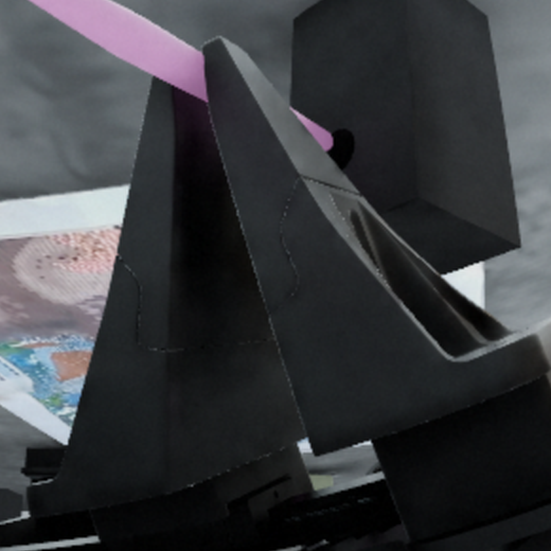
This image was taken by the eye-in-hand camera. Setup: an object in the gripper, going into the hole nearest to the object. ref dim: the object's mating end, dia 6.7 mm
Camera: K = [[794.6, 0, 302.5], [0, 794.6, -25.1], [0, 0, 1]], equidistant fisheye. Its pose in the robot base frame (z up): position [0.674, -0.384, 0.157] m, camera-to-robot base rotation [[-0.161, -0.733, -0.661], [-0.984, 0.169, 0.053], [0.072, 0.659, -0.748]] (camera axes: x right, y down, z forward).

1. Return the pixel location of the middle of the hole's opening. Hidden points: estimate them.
(336, 152)
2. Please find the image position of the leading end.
(323, 142)
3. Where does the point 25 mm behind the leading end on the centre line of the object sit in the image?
(279, 119)
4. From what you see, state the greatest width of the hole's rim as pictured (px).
50 px
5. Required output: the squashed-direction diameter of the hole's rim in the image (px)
31 px
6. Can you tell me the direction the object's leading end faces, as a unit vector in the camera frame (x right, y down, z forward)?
[0.40, 0.38, 0.84]
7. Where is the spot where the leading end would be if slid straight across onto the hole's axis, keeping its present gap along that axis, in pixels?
(330, 149)
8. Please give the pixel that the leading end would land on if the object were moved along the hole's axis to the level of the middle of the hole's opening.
(329, 145)
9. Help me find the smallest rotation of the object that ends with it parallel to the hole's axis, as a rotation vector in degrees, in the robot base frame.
[-12, 17, 18]
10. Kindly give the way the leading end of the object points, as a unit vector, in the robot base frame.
[-0.89, -0.28, -0.35]
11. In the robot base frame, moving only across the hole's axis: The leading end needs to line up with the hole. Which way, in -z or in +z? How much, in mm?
+z, 3 mm
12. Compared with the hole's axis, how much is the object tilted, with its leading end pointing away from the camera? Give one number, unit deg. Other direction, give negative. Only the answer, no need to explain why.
28
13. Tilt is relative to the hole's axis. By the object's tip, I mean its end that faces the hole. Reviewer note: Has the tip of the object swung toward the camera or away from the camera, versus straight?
The tip has swung 28° away from the camera.
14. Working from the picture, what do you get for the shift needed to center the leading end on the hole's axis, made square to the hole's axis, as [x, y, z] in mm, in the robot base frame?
[1.1, -1.5, 3.1]
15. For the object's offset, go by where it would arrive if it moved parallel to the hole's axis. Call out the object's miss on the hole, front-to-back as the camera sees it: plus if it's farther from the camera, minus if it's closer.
+4 mm
